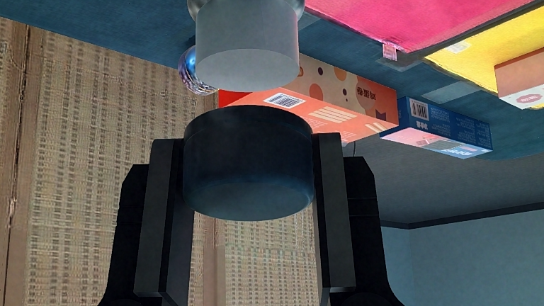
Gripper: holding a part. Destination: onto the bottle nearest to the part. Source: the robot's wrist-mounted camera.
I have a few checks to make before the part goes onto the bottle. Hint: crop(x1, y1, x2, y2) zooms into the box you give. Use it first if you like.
crop(130, 0, 410, 280)
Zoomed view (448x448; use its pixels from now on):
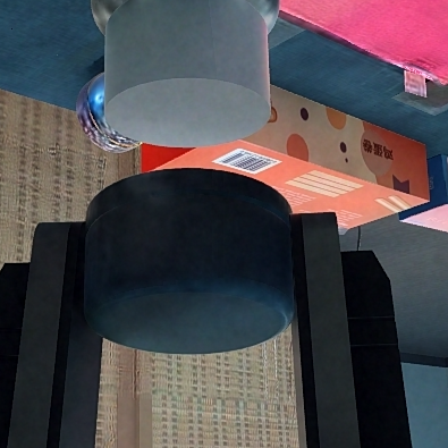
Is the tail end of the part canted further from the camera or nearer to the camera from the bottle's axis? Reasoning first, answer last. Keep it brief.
Leading end at (190, 217)
10 mm back along its center line: (189, 277)
If it were straight, that would be at (191, 280)
The difference has a component of 2.4 px nearer to the camera
At about 1.62 px/mm, that's 2.4 / 1.62 = 1.5 mm
Its tail end leans asin(1.5 / 10) = 9° that way, so its leading end points further from the camera
Answer: nearer
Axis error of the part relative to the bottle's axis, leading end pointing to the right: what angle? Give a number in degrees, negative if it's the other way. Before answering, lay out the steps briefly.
Leading end at (190, 217)
10 mm back along its center line: (189, 277)
If it were straight, that would be at (191, 280)
The difference has a component of 1.1 px to the left
At about 6.66 px/mm, that's 1.1 / 6.66 = 0.2 mm
Its tail end leans asin(0.2 / 10) = 1° that way, so its leading end points to the right
Answer: 1
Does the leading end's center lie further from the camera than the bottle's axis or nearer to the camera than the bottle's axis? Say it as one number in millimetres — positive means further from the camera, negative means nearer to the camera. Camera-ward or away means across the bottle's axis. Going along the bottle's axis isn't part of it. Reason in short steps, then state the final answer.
Leading end at (190, 217), bottle at (187, 116)
Gap along the axis ≈ 17.8 mm
Pushed straight on, it lands at (188, 112)
Its miss has a component of 4.7 px nearer to the camera
Scale that way ≈ 2.66 px/mm
Offset = 4.7 / 2.66 = 1.8 mm
Answer: -1.8
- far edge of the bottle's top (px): (188, 149)
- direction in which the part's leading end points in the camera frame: [-0.02, -0.91, 0.42]
